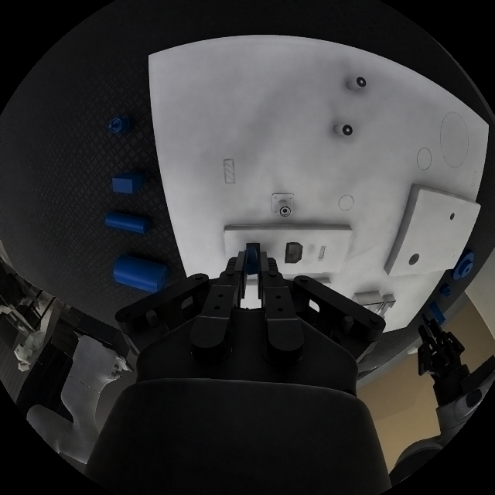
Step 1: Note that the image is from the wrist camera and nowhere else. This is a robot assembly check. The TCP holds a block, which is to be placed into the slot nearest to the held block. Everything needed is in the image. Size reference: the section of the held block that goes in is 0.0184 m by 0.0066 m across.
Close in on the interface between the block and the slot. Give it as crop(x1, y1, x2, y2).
crop(190, 200, 290, 300)
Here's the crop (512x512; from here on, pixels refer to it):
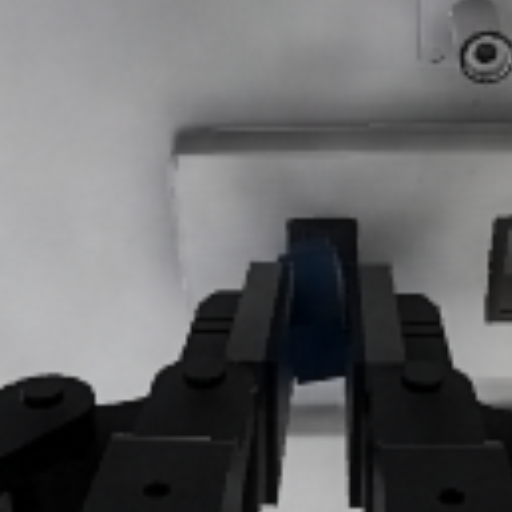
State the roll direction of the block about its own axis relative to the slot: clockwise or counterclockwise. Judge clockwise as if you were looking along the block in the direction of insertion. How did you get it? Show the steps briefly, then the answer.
Across its leading end, its midline runs from (302, 290) to (339, 283)
Matched to the slot, that would run from (301, 287) to (339, 286)
So it's rolled about 11° counterclockwise
=> Counterclockwise
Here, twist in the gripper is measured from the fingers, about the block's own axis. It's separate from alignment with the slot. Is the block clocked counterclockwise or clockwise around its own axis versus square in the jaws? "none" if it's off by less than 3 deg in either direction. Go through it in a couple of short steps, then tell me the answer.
Across its leading end, its midline runs from (302, 290) to (339, 283)
Square in the fingers, that would run from (301, 286) to (339, 287)
So it's rolled about 13° counterclockwise
=> Counterclockwise
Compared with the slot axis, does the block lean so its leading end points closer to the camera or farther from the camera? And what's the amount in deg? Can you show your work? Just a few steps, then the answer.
If it were straight, the block would be seen about 37° from end-on
It's seen about 22° from end-on
Its rear end leans 37 - 22 = 15° closer to the camera, so its leading end points farther from the camera
=> Farther, 15 deg
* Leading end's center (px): (320, 287)
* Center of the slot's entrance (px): (323, 275)
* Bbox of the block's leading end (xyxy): [290, 234, 350, 337]
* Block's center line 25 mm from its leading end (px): (318, 349)
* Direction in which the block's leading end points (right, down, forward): [0.04, -0.33, 0.94]
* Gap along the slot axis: 3.2 mm
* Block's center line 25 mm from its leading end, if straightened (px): (316, 384)
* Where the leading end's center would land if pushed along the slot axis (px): (321, 276)
